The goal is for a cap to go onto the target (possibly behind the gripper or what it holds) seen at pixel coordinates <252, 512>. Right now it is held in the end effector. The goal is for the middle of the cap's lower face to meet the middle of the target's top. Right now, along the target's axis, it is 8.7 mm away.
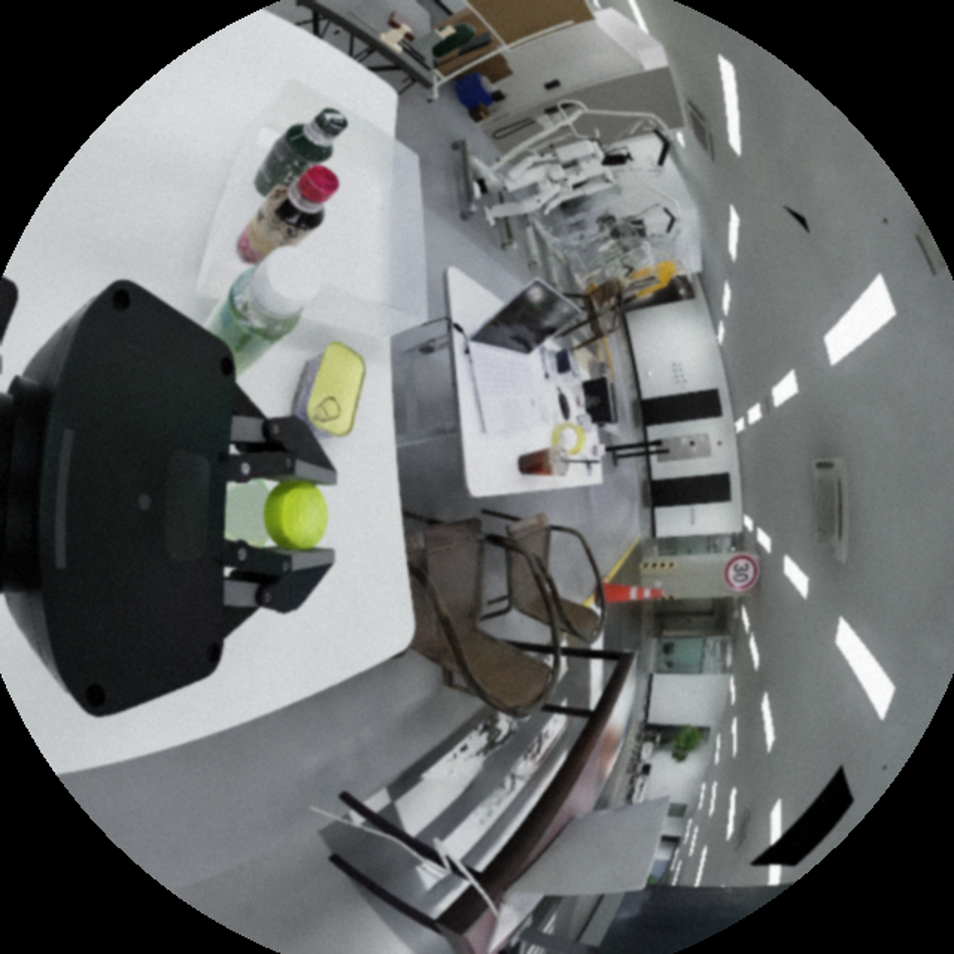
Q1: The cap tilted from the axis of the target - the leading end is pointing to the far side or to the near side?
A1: Near side

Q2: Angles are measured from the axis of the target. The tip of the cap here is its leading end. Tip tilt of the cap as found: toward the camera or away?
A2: As found, the tip is tilted 15° toward the camera.

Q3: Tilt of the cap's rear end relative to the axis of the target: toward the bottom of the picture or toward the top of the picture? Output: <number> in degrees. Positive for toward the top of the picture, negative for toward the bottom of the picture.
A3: -2

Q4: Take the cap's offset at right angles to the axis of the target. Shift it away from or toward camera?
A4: Toward

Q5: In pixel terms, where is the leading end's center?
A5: [289, 515]

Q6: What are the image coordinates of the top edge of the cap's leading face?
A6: [289, 480]

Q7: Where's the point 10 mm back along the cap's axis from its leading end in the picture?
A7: [304, 515]

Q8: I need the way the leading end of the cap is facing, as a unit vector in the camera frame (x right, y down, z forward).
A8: [-0.95, 0.05, 0.32]

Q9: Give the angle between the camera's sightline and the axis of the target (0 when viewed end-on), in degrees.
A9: 20

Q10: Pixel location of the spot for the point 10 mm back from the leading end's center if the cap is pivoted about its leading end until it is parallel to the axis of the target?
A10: [299, 514]

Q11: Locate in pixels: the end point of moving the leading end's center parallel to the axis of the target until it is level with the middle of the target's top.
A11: [282, 515]
